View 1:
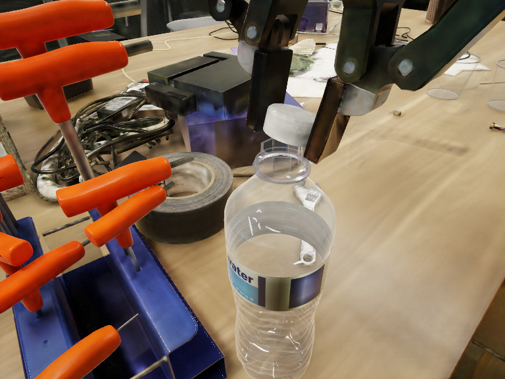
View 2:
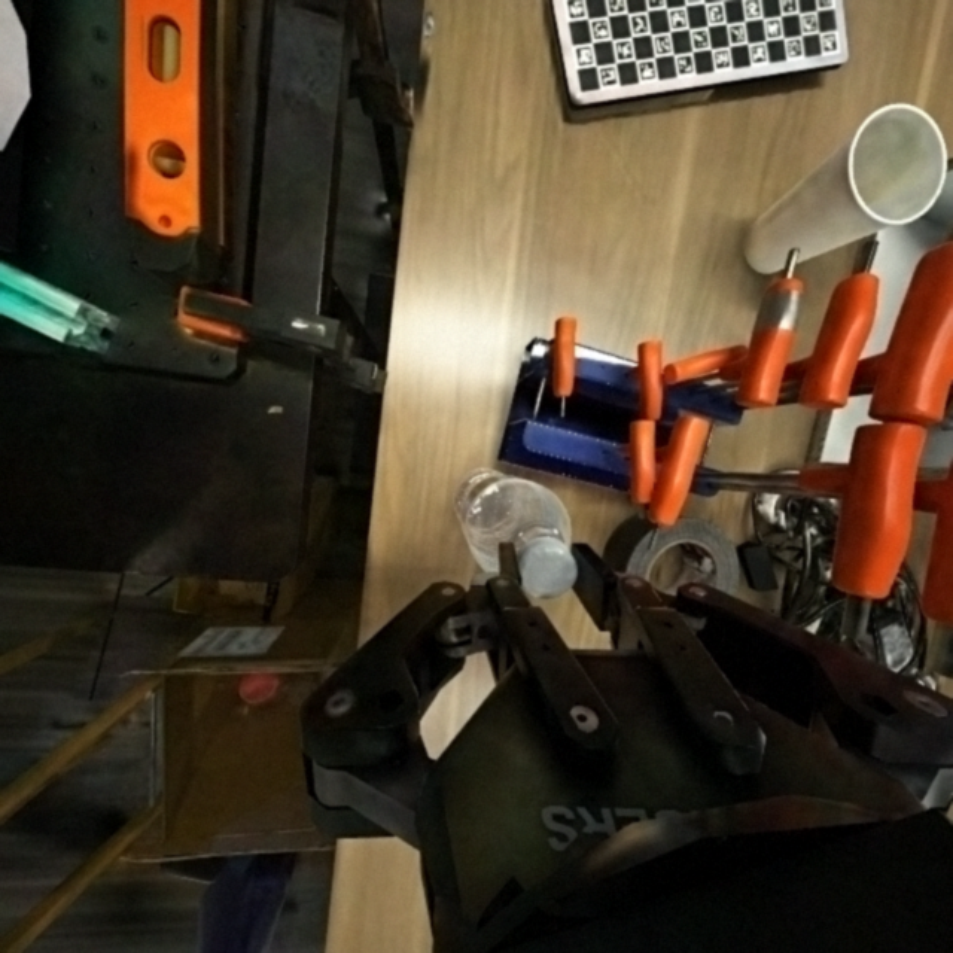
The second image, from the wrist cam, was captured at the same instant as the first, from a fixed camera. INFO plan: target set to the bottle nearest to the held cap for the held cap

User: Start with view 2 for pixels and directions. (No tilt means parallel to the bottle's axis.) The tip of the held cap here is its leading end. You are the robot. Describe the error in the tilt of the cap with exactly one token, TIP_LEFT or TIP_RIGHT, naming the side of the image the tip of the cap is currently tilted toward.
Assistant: TIP_RIGHT
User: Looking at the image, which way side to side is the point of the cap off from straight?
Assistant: Right
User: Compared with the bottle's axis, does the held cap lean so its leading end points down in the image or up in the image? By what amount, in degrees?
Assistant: up, 14.2 deg
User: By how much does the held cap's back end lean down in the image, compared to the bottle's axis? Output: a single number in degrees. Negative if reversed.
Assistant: 14.2
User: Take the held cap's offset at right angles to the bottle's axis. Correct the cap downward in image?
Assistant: No
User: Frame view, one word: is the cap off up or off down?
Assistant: down
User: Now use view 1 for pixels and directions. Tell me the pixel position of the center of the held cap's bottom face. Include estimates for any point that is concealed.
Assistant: (289,135)
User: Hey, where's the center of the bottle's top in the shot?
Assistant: (281,147)
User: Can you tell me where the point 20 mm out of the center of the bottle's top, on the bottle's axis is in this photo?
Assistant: (284,108)
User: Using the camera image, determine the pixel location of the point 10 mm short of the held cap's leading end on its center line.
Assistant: (295,115)
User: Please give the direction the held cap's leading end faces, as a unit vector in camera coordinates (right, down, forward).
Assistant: [-0.24, 0.85, 0.48]
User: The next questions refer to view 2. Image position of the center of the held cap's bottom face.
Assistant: (543,562)
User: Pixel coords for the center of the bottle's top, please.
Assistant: (543,552)
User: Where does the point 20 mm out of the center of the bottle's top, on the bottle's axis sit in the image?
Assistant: (558,566)
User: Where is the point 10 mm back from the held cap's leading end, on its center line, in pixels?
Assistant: (547,574)
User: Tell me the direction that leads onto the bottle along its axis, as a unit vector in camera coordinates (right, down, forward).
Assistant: [-0.13, -0.09, 0.99]
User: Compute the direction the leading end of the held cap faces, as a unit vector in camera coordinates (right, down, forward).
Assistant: [-0.01, -0.33, 0.94]
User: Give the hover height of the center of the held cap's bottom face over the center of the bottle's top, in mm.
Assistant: 6 mm
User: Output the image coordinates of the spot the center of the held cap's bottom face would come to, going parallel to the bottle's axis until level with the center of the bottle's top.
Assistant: (539,557)
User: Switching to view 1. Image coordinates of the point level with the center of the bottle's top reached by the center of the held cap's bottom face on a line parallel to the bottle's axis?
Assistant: (288,146)
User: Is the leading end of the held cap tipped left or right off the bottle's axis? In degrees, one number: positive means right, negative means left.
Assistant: -12.8
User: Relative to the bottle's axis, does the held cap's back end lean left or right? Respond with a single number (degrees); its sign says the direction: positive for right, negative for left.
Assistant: 12.8
